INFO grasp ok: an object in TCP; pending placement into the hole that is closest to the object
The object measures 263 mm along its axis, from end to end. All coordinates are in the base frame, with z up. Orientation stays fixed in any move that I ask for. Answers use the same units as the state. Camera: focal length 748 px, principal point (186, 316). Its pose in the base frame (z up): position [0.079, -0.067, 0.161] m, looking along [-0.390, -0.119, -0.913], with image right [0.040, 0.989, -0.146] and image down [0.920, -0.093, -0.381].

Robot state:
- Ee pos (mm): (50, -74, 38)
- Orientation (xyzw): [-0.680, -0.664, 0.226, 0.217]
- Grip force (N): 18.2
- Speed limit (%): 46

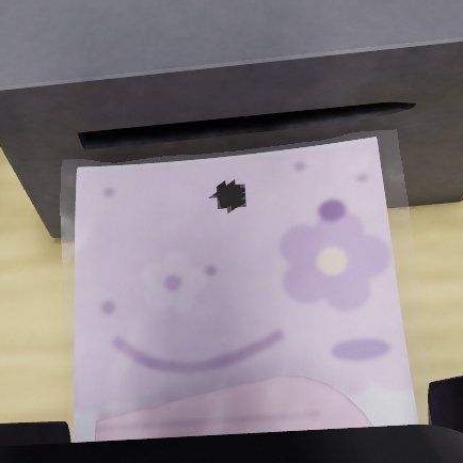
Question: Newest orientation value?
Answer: [-0.680, -0.664, 0.226, 0.217]

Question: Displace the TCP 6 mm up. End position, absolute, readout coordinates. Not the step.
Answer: (50, -74, 44)
